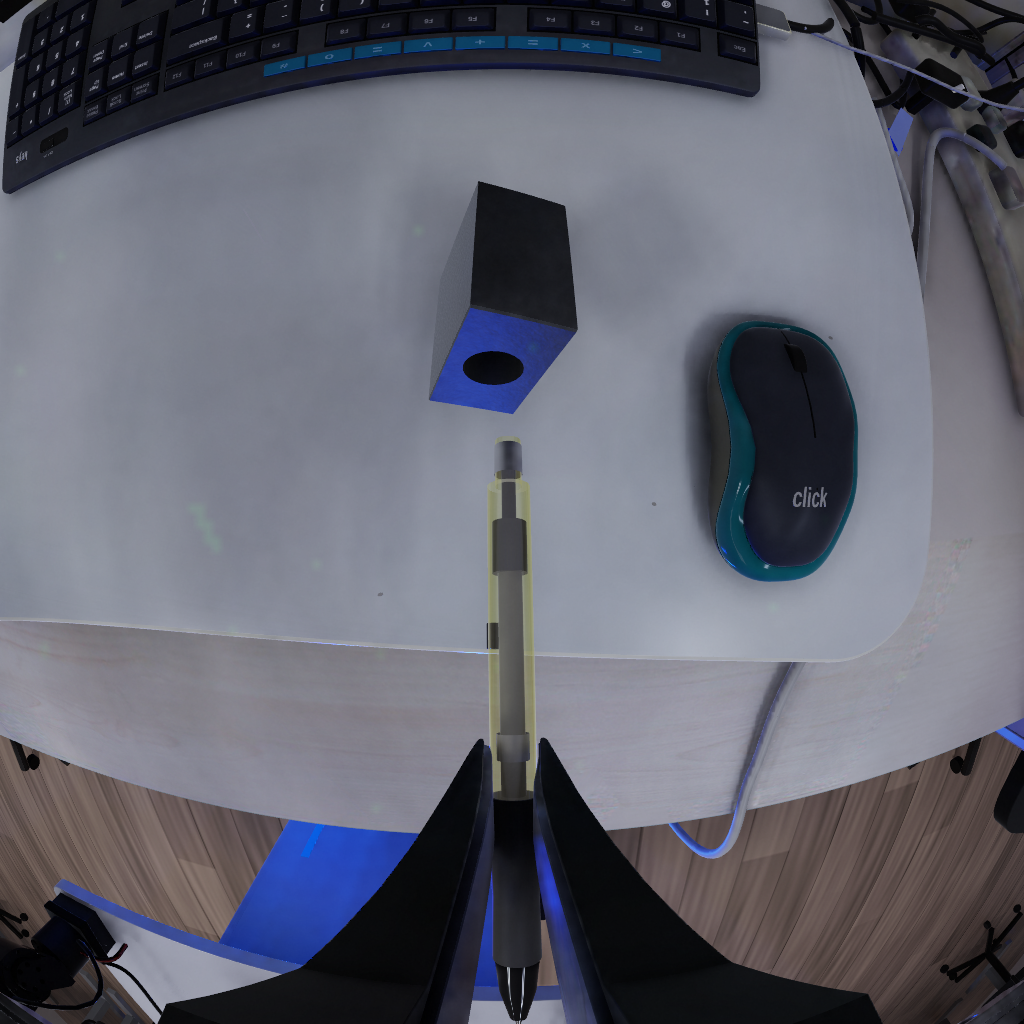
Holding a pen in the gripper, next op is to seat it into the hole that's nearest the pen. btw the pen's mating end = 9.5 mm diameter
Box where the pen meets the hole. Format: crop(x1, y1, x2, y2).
crop(380, 330, 690, 640)
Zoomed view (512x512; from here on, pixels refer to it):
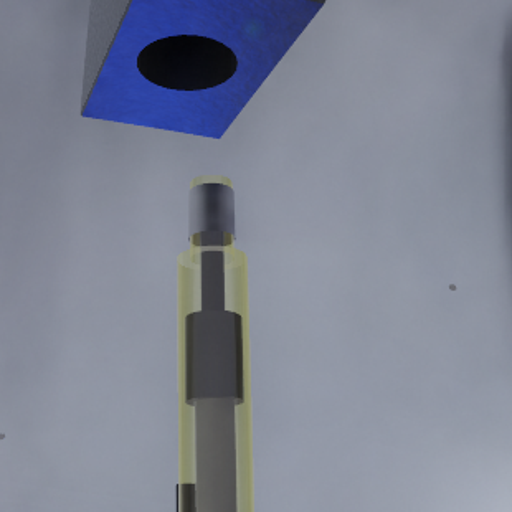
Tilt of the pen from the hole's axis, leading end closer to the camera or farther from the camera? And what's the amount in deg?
0°
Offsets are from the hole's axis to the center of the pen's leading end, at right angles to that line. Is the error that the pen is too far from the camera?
Yes
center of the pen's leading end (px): (211, 183)
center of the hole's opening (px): (187, 64)
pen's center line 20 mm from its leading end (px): (213, 320)
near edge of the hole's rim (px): (186, 34)
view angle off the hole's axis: 56°
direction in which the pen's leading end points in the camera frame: [-0.02, -0.95, 0.31]
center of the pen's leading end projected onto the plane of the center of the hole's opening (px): (211, 107)
